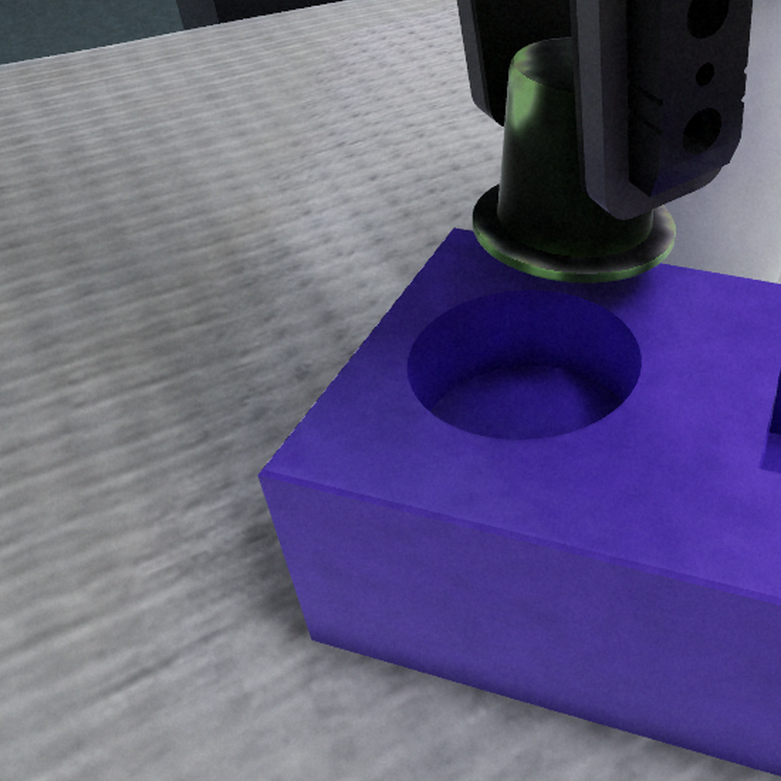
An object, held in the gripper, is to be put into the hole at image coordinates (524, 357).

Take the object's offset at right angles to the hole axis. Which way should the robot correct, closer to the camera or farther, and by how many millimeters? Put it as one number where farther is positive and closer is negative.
-21.8 mm

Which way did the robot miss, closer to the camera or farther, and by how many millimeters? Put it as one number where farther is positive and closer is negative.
+21.8 mm

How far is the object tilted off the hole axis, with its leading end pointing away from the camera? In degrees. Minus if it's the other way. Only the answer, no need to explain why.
-1.4

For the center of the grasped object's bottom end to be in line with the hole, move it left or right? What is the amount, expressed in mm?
left, 8.5 mm

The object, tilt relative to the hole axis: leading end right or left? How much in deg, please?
left, 4.6°

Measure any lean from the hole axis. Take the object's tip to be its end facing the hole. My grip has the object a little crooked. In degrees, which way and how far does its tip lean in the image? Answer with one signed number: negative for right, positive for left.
4.6°
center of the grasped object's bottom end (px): (574, 228)
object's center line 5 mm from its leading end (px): (576, 201)
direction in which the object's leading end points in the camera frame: [-0.09, 0.78, 0.62]

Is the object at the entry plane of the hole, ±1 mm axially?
no
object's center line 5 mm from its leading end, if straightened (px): (573, 202)
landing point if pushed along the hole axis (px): (574, 278)
